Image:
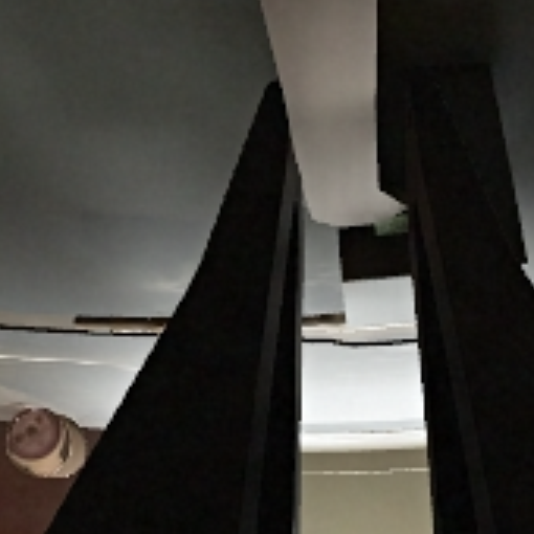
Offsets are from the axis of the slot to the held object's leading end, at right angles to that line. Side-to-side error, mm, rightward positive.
-12.0 mm
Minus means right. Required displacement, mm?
-12.0 mm
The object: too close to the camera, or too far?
Too close
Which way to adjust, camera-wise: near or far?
Far.
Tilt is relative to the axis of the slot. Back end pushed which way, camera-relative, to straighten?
Away from the camera.
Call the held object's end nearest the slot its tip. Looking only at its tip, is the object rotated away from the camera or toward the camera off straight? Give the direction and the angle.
Away from the camera, 7.2°
